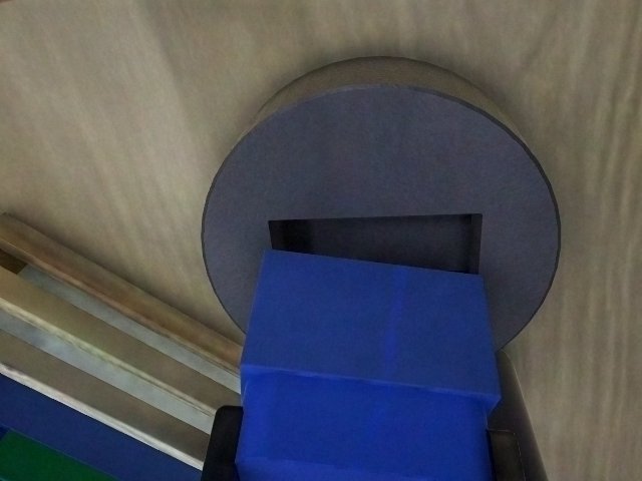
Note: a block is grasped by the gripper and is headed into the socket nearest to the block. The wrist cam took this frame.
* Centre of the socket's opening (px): [374, 262]
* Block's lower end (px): [365, 295]
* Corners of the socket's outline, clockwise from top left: [267, 220], [482, 213], [476, 302], [281, 304]
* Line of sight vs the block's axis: 51 degrees
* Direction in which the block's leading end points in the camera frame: [0.08, -0.71, 0.70]
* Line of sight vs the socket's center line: 33 degrees
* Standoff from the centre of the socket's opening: 10 mm
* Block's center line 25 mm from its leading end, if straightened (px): [363, 351]
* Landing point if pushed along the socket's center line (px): [366, 277]

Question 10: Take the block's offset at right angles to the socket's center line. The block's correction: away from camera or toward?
Toward the camera.

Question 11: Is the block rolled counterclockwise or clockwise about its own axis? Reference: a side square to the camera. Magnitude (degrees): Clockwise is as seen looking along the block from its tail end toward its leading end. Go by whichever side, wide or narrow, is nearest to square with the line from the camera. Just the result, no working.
7 degrees clockwise

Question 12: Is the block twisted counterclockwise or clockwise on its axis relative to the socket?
Clockwise

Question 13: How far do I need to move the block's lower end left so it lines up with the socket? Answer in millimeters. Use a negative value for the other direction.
-3

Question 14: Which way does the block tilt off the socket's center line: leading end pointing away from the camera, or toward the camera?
Toward
